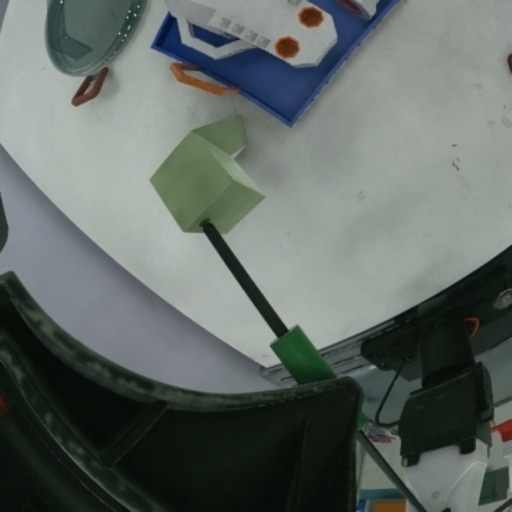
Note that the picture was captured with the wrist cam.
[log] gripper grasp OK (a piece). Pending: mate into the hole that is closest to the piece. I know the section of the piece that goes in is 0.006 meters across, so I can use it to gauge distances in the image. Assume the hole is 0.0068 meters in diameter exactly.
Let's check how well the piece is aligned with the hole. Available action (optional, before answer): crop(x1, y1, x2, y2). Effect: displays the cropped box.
crop(170, 170, 270, 270)
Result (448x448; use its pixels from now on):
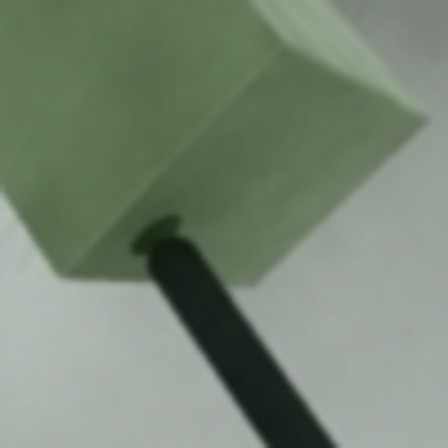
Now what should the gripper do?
Tilt the piece's back end 3° farther from the camera, pivoting on its leading end. Move the piece 3 mm farther from the camera. Then push it straight in.
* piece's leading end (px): [159, 241]
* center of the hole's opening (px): [156, 235]
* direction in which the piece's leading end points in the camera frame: [-0.58, -0.79, 0.23]
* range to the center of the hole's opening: 12.3 cm
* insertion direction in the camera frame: [-0.60, -0.78, 0.18]
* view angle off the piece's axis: 64°
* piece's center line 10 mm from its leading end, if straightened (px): [211, 313]
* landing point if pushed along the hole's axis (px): [149, 228]
